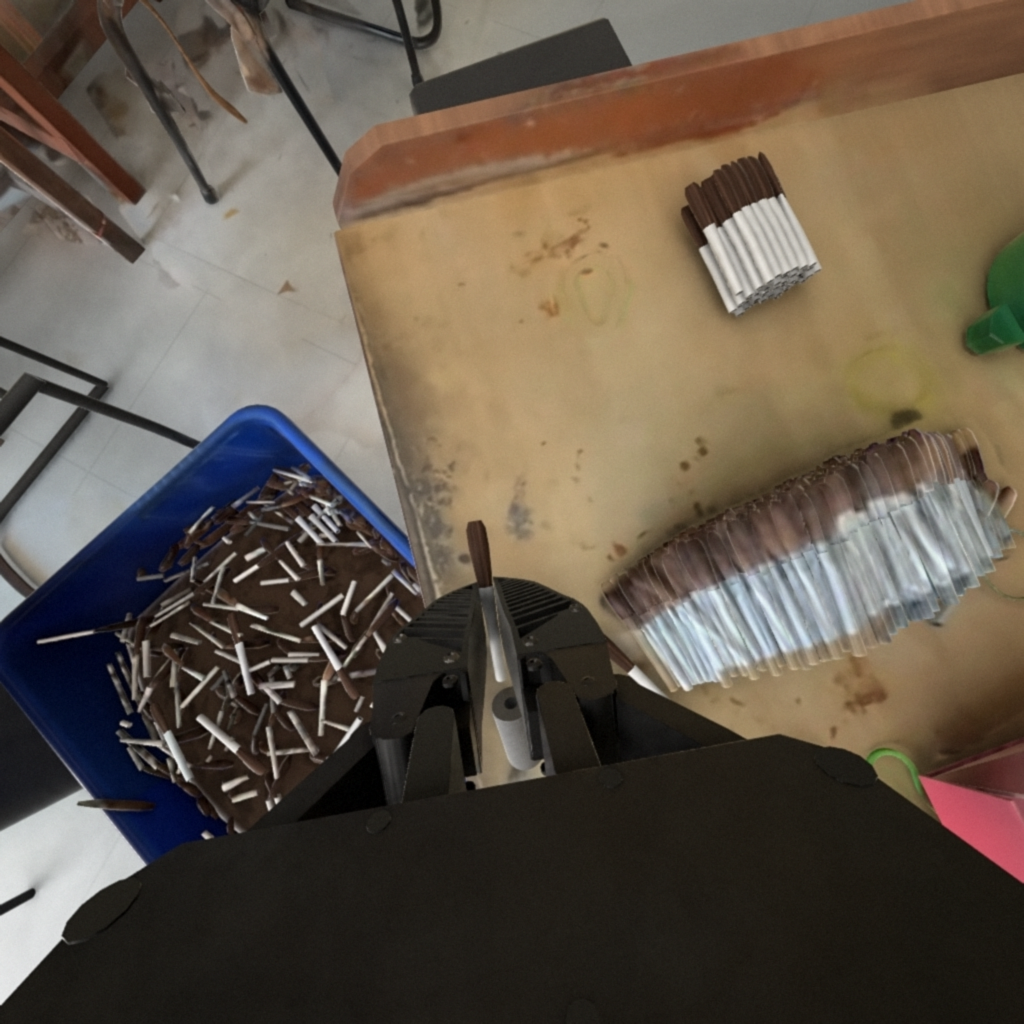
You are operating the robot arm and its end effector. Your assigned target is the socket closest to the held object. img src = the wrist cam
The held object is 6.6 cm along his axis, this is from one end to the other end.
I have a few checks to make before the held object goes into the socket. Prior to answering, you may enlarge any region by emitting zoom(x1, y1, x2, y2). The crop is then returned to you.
zoom(430, 590, 590, 750)
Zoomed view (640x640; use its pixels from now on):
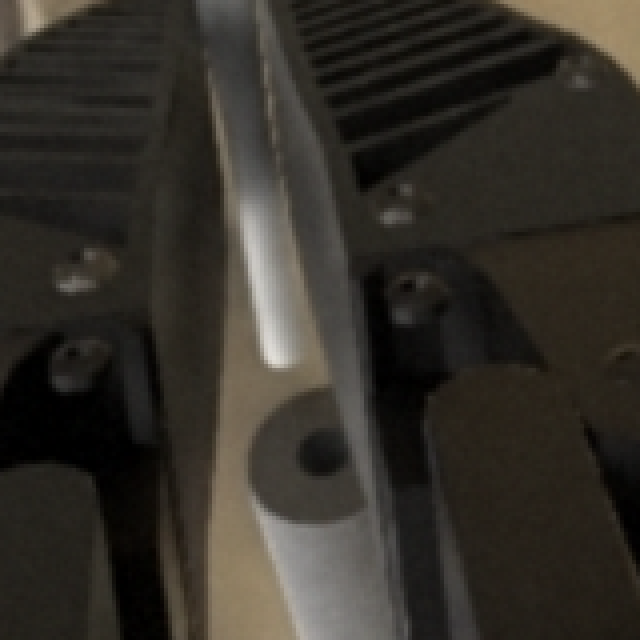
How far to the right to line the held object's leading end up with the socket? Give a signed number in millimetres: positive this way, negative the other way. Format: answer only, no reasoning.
+0.8
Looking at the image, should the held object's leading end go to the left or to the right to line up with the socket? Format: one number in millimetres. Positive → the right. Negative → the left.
+0.8
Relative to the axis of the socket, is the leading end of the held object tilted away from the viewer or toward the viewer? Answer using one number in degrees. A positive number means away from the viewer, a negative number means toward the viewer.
-13
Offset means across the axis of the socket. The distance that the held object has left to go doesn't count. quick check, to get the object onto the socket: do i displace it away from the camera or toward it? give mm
toward the camera, 3.7 mm
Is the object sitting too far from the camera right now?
Yes
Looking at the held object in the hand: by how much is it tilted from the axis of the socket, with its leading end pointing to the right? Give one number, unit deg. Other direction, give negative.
-6
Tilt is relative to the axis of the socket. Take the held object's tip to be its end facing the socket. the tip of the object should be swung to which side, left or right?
right
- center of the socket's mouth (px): (324, 452)
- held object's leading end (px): (286, 353)
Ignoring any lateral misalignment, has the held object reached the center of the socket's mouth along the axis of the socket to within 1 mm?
no
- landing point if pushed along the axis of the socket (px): (308, 426)
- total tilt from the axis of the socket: 14°
